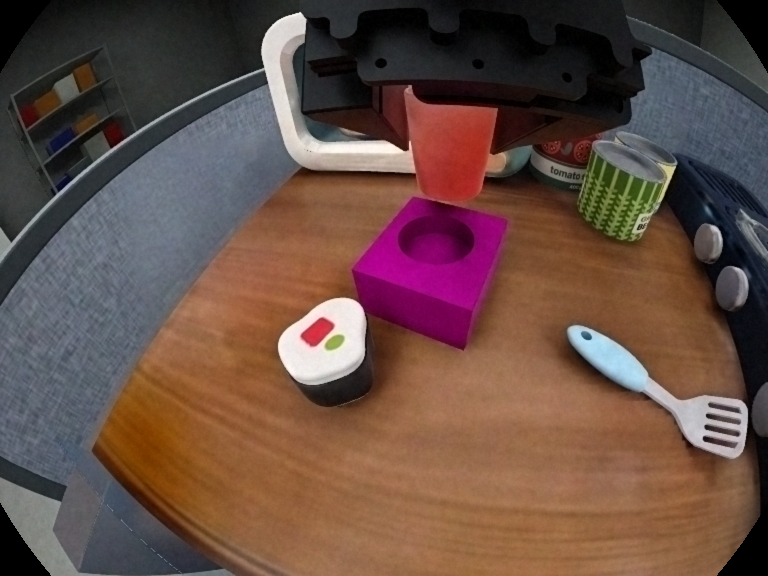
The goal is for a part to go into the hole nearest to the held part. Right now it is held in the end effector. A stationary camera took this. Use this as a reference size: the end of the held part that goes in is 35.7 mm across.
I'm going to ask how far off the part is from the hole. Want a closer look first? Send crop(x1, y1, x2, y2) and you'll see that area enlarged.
crop(340, 90, 570, 320)
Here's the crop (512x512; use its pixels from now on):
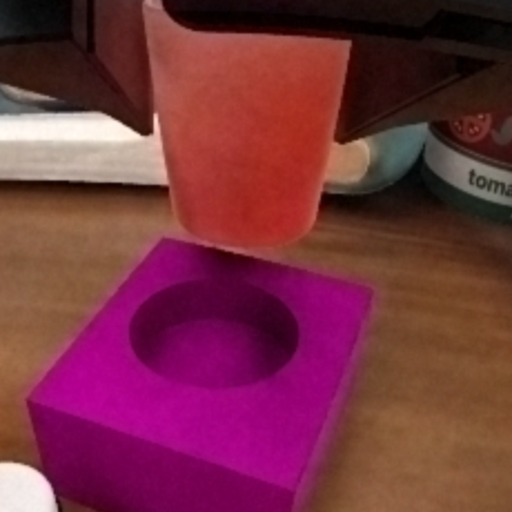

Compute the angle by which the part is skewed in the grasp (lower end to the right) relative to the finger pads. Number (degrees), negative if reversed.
+1

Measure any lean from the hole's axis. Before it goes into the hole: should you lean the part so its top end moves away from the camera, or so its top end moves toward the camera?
toward

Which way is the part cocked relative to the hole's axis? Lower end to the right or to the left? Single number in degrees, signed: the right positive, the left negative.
-1

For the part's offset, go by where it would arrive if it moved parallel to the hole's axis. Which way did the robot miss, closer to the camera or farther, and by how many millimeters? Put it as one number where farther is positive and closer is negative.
+26.5 mm

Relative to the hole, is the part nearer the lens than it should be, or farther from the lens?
Farther

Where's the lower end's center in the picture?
(244, 218)

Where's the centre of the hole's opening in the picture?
(214, 328)

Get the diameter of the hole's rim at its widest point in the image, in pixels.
170

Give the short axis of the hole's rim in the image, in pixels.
109

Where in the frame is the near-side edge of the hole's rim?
(210, 388)

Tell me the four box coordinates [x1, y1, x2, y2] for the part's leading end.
[175, 189, 312, 253]

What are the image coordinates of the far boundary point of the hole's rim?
(216, 278)

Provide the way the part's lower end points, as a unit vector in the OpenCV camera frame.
[0.09, 0.69, 0.72]

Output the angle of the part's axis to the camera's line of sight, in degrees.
62

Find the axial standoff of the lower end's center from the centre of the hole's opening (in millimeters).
12.3

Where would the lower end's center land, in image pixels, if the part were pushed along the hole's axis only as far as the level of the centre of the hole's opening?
(242, 261)

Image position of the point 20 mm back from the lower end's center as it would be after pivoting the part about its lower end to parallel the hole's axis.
(245, 141)

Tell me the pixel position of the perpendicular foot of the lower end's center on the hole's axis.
(214, 282)
